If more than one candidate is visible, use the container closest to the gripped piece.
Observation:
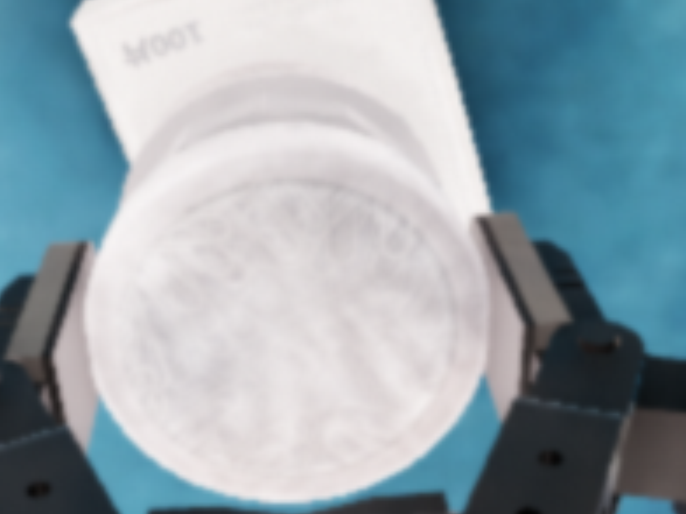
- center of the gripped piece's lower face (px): (287, 311)
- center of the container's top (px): (285, 252)
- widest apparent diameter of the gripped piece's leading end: 388 px
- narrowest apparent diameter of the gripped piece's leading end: 348 px
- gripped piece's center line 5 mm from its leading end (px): (288, 325)
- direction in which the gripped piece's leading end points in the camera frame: [0.03, -0.36, 0.93]
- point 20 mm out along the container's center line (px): (291, 308)
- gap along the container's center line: 2.55 cm
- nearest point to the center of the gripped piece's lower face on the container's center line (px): (292, 325)
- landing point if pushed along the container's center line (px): (280, 239)
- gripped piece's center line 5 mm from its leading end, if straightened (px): (288, 327)
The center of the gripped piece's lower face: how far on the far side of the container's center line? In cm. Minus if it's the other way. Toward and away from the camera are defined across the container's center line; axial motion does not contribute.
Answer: -0.27
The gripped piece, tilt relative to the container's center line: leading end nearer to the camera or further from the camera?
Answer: further
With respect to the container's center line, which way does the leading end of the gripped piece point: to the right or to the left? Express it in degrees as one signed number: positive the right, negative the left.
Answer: 1
